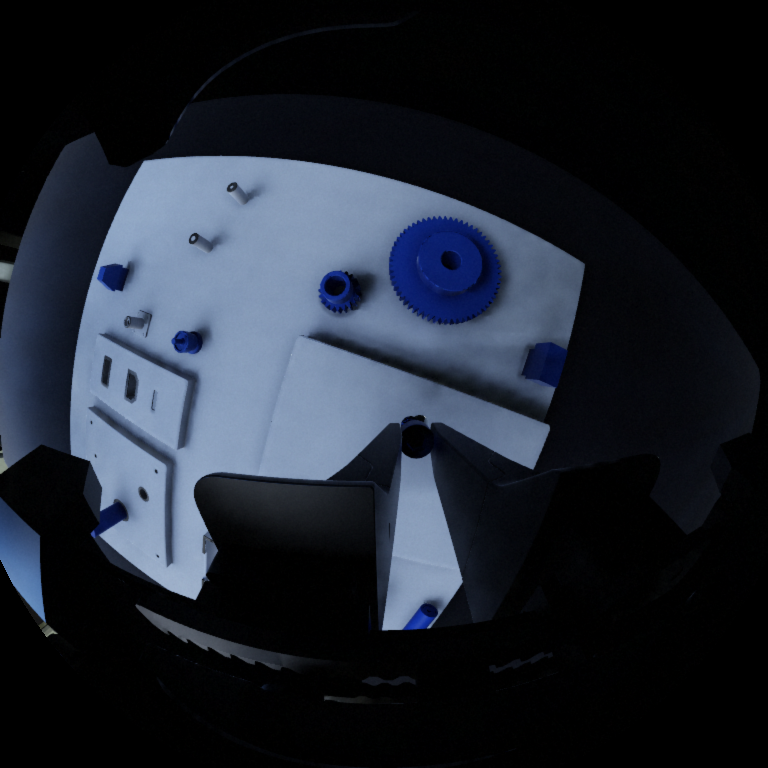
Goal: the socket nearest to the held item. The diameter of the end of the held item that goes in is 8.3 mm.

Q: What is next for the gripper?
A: Shift the held item 6.4 mm to the right and 3.4 mm toward the bottom of the picture. Then push it straight in.
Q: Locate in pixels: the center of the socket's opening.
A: (419, 423)
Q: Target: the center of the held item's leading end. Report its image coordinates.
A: (410, 424)
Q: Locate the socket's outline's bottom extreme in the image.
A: (419, 432)
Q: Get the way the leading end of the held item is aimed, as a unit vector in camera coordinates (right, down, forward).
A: [0.00, -0.08, 1.00]
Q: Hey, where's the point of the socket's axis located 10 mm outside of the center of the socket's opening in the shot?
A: (421, 428)
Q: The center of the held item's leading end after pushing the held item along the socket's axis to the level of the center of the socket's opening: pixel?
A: (407, 417)
